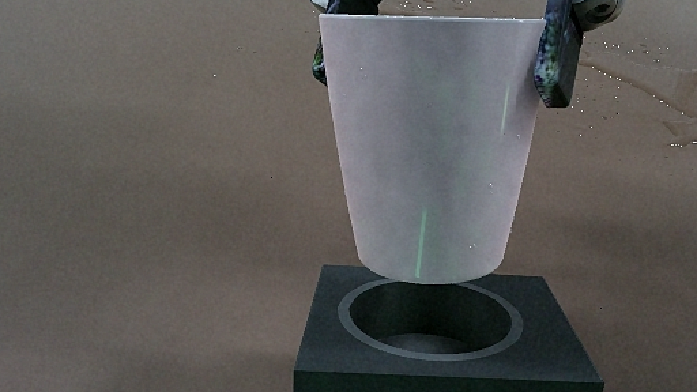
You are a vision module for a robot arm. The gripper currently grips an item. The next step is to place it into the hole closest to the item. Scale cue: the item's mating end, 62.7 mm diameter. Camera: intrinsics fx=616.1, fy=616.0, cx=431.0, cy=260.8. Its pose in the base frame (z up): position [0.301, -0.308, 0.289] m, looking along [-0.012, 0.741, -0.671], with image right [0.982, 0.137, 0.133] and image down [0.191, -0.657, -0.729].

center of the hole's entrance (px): (430, 313)
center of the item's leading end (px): (430, 257)
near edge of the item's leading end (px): (427, 286)
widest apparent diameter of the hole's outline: 163 px
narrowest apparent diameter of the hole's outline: 72 px
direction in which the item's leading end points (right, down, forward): [-0.02, 0.93, 0.37]
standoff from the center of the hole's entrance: 24.9 mm
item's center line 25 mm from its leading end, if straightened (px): (436, 193)
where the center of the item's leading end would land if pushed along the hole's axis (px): (425, 317)

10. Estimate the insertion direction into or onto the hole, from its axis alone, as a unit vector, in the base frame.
[0.09, -0.35, -0.93]

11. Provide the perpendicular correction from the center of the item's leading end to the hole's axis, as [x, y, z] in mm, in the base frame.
[1.8, 3.9, -1.3]

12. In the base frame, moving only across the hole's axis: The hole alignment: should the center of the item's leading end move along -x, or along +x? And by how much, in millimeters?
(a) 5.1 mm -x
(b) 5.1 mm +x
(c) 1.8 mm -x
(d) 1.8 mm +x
d

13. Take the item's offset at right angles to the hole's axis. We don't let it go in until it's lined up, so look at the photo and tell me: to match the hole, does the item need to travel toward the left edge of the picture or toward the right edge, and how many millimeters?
Toward the right edge, 2.0 mm

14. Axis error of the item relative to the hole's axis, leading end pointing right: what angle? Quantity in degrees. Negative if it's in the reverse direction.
4

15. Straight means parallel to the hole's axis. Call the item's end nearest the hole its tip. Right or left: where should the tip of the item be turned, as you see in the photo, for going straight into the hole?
left

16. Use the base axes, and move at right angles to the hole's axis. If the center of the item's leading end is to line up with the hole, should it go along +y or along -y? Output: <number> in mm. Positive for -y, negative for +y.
-3.9

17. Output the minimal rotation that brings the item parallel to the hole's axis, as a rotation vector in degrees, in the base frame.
[0, 3, -1]
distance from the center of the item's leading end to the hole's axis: 4.4 mm
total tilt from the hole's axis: 4°
